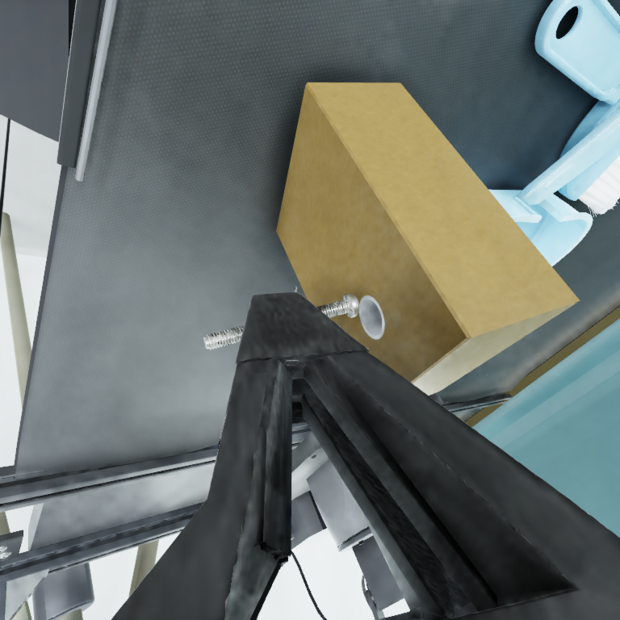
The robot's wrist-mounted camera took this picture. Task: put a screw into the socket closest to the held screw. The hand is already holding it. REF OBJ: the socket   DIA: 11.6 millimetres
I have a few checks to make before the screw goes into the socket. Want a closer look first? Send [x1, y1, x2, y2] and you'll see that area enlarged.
[300, 230, 420, 350]
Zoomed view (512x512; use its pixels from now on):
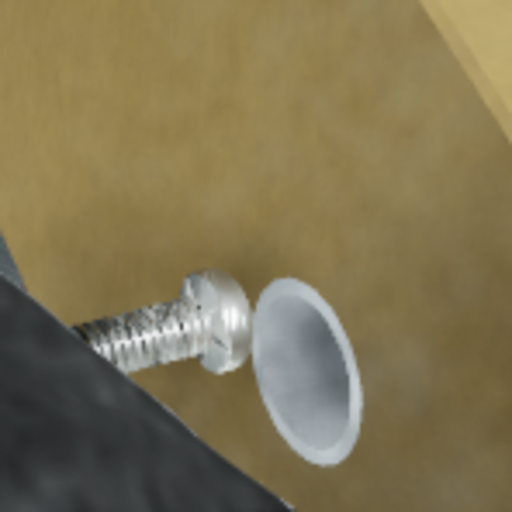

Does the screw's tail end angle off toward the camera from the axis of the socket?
No

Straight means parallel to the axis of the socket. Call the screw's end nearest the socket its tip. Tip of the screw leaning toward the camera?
Yes

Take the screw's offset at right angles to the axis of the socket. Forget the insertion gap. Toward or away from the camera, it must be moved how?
Away from the camera

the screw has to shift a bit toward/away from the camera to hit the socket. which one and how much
away, 7.6 mm

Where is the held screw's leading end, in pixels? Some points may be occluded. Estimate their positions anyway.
x=239, y=313

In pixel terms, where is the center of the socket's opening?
x=303, y=372

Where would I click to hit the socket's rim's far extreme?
x=265, y=380

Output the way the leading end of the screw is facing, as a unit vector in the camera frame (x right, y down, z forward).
[0.92, -0.24, 0.30]

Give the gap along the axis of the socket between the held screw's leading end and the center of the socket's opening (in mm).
7.9

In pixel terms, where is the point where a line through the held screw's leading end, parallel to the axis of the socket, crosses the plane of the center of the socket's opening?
x=339, y=288
